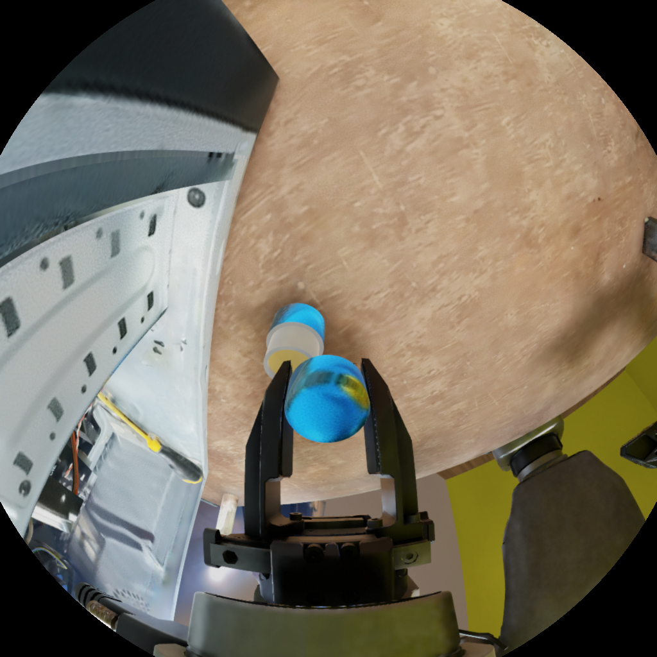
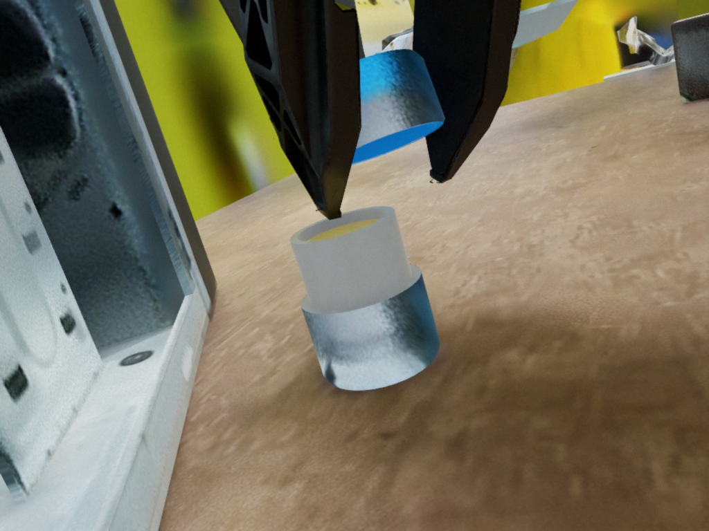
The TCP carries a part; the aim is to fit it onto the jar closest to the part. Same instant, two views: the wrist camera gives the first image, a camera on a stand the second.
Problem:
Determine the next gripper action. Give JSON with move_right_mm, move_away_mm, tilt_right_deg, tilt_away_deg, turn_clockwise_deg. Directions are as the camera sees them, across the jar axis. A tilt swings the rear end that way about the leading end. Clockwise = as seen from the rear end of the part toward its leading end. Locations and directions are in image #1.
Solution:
{"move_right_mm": -18.1, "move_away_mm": 4.5, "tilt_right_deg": -1, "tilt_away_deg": 15, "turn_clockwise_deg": 0}

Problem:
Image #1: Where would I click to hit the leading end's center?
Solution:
(326, 388)

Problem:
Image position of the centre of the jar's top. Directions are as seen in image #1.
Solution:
(290, 367)

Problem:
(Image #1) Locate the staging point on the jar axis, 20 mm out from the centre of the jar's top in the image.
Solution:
(283, 398)

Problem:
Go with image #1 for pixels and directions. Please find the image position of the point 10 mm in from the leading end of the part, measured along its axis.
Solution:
(327, 401)

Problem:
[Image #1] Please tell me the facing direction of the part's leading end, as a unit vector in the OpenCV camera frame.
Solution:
[-0.02, -0.33, 0.94]

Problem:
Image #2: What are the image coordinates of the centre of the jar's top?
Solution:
(341, 224)

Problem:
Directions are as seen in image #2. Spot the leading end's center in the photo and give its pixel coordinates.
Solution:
(384, 146)

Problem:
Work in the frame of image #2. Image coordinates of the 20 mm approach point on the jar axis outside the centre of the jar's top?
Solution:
(318, 145)

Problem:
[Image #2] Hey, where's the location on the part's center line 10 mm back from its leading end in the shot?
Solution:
(370, 109)

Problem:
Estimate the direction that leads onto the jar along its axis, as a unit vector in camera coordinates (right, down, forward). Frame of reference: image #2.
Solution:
[0.27, 0.92, 0.27]

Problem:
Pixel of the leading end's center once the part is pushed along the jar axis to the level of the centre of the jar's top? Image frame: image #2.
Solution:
(398, 199)

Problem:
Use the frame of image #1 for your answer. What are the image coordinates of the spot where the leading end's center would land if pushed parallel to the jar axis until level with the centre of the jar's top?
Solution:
(327, 365)
